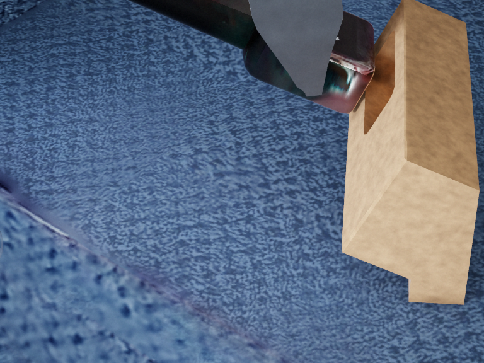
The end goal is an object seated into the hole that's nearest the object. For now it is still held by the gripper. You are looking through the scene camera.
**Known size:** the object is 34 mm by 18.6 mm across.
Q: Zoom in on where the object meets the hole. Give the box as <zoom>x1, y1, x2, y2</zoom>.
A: <zoom>150, 0, 450, 300</zoom>
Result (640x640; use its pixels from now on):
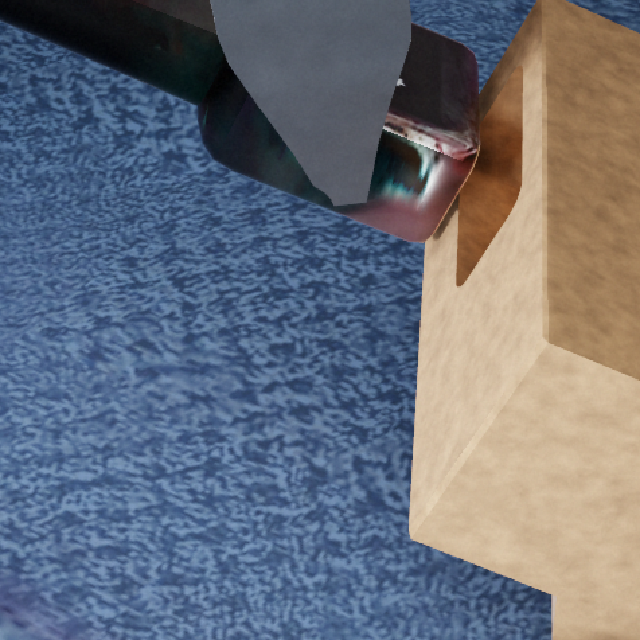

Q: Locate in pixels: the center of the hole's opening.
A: (489, 174)

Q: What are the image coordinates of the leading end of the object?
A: (452, 147)

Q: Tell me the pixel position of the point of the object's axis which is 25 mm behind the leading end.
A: (301, 85)

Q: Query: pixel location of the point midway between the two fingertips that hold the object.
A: (347, 128)

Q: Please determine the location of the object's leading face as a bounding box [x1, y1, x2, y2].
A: [425, 43, 482, 255]

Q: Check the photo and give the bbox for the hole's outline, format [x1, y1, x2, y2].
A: [455, 55, 523, 297]

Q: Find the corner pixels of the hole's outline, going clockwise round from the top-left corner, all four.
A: (523, 55), (522, 195), (455, 297), (461, 155)

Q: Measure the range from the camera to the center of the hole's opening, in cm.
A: 35.6 cm

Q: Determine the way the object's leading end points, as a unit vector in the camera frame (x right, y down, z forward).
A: [0.92, 0.35, 0.19]

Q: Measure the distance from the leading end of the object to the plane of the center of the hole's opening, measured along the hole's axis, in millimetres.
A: 1

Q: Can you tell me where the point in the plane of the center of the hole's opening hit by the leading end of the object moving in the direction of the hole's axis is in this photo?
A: (460, 150)

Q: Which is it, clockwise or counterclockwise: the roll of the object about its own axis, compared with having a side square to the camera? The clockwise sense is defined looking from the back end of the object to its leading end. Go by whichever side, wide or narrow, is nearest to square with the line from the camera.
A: Clockwise

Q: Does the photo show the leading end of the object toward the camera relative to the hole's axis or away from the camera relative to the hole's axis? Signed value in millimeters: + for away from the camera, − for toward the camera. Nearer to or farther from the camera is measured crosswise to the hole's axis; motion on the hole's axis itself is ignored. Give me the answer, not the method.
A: 21

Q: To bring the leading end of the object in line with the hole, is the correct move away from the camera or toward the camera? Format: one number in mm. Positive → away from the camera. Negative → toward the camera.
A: -21

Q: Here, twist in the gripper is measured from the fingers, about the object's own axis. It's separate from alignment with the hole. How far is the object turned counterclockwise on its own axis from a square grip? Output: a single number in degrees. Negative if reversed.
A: 0

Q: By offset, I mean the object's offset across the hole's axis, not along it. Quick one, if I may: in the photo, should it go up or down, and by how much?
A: Down, 1 mm

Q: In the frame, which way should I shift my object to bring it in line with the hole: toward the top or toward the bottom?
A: bottom

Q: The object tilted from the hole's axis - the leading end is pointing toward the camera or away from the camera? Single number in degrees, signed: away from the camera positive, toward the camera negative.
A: 1

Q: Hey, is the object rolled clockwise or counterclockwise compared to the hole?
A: Counterclockwise

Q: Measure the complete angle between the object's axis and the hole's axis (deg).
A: 1
